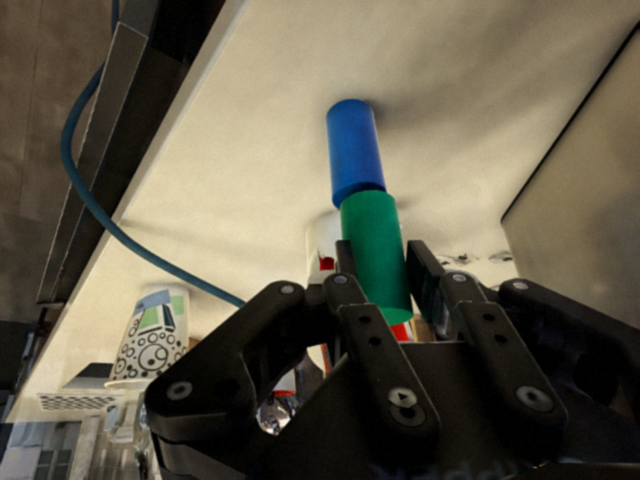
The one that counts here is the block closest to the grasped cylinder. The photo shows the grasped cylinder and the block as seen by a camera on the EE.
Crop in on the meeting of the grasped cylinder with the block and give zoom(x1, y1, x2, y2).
zoom(240, 80, 460, 300)
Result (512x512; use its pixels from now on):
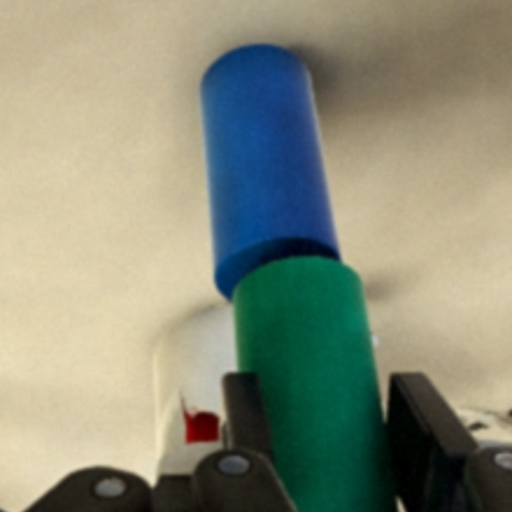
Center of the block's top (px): (278,276)
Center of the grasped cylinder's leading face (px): (297,293)
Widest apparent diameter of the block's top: 129 px
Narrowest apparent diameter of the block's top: 73 px
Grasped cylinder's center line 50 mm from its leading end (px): (320,503)
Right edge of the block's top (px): (343,267)
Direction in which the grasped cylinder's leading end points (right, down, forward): [-0.03, -0.88, 0.48]
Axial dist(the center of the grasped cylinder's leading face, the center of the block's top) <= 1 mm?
No
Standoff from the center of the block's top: 5.3 mm
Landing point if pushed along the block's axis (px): (294,274)
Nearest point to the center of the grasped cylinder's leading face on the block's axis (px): (280,295)
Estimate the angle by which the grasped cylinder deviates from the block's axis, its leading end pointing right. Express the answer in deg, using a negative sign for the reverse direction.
1.2
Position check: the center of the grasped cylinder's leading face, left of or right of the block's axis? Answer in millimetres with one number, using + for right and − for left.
3.8
